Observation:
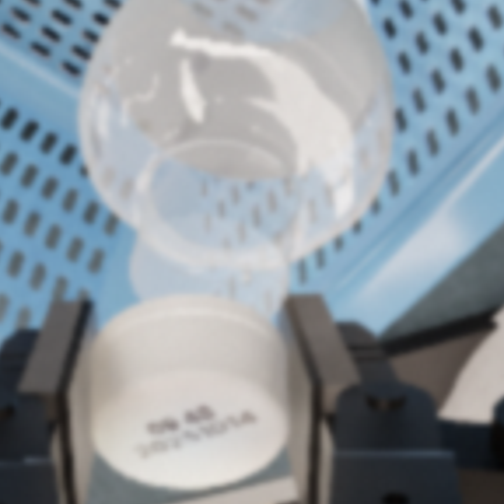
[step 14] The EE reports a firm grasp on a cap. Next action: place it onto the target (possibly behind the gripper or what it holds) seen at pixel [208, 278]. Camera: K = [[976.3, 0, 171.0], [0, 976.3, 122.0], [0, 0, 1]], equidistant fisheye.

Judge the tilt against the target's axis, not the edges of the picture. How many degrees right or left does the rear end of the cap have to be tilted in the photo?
10° left.
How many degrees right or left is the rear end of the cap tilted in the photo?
10° right.
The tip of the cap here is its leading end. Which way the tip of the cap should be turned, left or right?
It should be turned to the right.
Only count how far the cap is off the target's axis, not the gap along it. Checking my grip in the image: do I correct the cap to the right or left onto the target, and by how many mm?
Right, 0.8 mm
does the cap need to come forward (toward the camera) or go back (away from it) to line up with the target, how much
forward, 10.6 mm
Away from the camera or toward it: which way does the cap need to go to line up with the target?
toward
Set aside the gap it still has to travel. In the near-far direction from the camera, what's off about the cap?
It's too far from the camera.
